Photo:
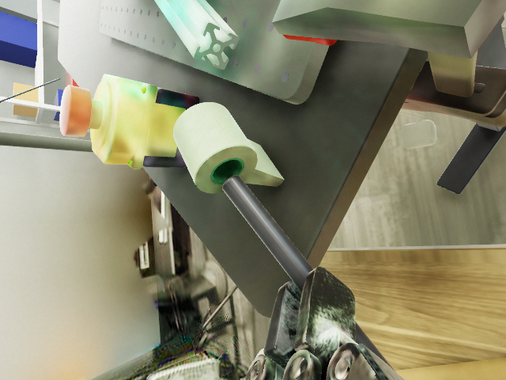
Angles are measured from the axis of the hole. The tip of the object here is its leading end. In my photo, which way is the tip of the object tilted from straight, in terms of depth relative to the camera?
Toward the camera

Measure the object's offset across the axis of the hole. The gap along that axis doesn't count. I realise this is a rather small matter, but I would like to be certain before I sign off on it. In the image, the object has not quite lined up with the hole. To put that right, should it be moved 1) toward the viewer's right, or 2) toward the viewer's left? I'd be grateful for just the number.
1

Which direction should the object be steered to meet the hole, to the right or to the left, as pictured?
It should be steered to the right.

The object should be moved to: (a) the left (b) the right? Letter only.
b

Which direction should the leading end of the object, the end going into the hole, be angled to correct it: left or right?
right

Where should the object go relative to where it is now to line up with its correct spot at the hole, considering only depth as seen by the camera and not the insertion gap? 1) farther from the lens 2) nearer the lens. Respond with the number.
2
